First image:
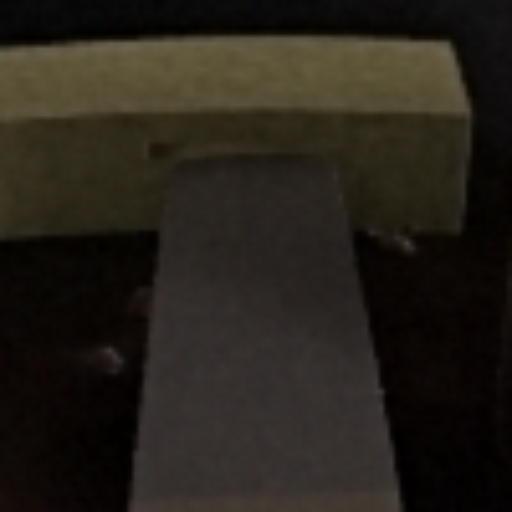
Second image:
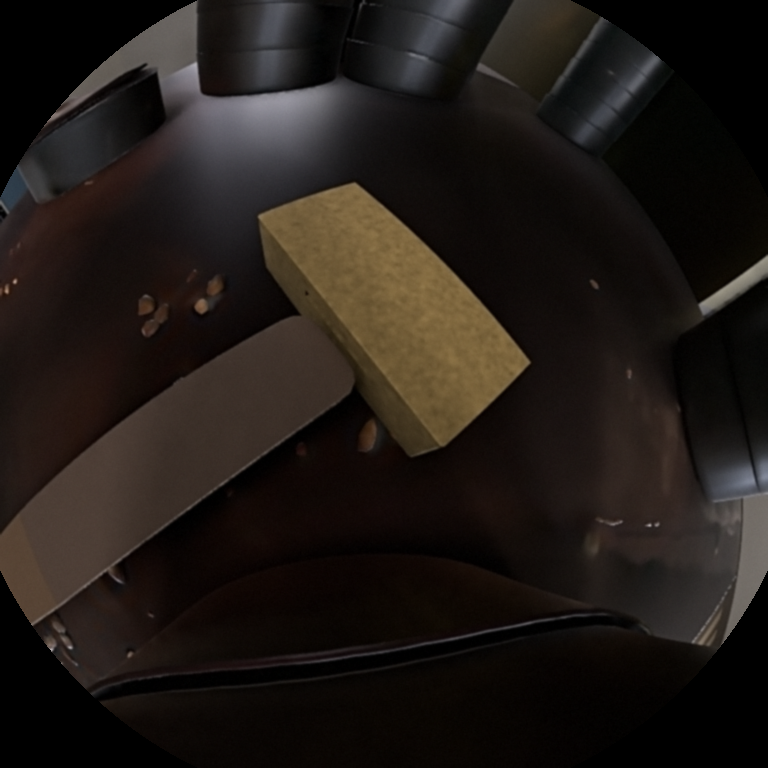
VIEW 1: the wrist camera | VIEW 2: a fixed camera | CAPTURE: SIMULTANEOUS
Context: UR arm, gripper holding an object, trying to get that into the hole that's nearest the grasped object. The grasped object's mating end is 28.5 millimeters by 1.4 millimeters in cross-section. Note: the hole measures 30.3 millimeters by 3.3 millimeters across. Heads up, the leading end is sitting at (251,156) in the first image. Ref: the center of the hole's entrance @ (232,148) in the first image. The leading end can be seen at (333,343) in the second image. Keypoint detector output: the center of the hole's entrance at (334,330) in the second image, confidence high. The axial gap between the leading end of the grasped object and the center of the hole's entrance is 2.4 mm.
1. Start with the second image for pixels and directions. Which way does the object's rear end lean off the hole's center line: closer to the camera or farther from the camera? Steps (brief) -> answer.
If it were straight, the object would be seen about 73° from end-on
It's seen about 68° from end-on
Its rear end leans 73 - 68 = 5° closer to the camera, so its leading end points farther from the camera
=> closer
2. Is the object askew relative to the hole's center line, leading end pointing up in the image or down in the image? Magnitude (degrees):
1° down
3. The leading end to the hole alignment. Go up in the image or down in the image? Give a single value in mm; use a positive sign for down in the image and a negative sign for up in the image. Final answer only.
-3.2
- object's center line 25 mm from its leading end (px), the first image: (253,206)
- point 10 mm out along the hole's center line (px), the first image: (232,171)
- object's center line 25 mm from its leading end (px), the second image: (253,393)
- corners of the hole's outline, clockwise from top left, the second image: (305,289), (368,370), (366,374), (305,296)
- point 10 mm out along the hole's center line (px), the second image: (303,348)
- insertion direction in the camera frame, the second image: [0.76, -0.54, 0.36]
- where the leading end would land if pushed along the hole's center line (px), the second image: (340,339)
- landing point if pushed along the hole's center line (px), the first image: (251,151)
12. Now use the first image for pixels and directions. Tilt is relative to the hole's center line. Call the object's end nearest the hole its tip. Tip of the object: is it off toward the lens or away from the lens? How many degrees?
Away from the lens, 5°
